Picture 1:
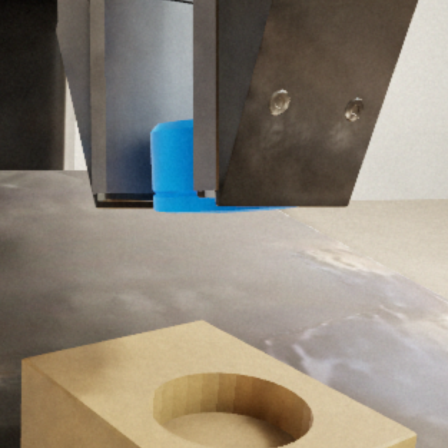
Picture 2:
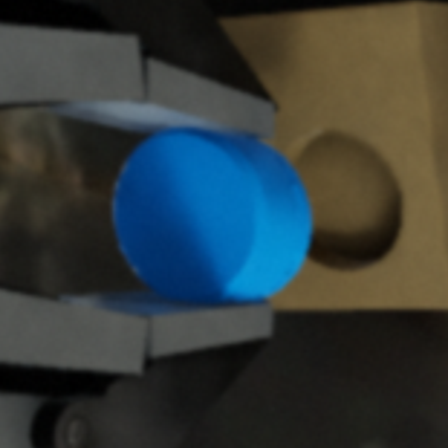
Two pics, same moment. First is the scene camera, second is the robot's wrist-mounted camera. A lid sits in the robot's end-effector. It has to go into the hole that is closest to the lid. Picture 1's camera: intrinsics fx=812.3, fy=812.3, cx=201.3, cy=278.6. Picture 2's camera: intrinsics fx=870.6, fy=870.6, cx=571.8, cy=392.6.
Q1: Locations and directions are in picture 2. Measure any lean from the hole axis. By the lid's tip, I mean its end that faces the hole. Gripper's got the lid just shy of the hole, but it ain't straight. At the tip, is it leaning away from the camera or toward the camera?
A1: Away
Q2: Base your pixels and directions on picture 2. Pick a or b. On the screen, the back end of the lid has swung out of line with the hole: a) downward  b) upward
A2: b
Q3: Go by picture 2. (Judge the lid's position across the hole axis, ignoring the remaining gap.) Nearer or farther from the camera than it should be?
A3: nearer
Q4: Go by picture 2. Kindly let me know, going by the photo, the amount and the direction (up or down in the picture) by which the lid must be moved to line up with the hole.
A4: Down, 3.5 mm
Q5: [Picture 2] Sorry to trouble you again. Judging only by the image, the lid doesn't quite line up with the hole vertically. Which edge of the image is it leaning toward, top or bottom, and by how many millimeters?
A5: Top, 3.5 mm
